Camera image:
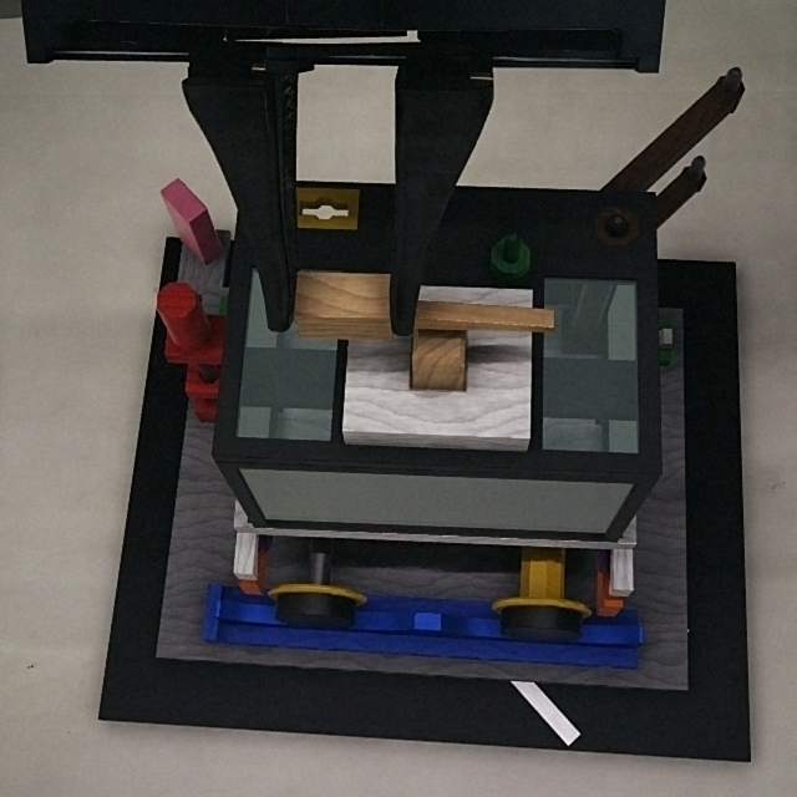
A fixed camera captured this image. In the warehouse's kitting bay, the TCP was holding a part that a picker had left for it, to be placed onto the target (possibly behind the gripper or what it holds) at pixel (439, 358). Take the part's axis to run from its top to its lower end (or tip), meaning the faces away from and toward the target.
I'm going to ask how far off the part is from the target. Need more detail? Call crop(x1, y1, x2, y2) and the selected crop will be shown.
crop(230, 140, 650, 560)
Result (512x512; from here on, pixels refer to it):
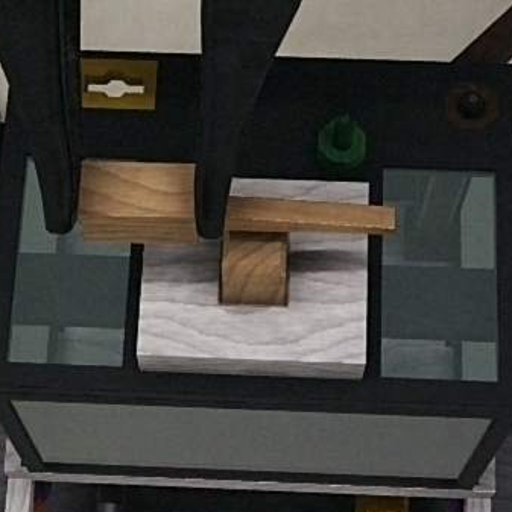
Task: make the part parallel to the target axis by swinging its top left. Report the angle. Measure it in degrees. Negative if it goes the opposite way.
1
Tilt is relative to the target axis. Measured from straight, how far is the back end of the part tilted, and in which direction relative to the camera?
2°, toward the camera
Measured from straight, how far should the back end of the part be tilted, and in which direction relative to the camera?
2°, away from the camera
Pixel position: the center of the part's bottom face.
(239, 219)
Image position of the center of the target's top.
(254, 266)
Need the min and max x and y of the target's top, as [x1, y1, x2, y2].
[135, 173, 370, 365]
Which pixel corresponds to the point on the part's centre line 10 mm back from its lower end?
(239, 204)
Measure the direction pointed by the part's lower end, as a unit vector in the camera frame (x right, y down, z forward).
[0.02, 0.31, 0.95]
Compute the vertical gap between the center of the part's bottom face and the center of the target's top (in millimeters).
32
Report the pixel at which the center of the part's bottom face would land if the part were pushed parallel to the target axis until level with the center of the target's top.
(240, 266)
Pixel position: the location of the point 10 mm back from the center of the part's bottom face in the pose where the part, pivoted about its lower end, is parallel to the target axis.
(239, 203)
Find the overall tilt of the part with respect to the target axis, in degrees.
2
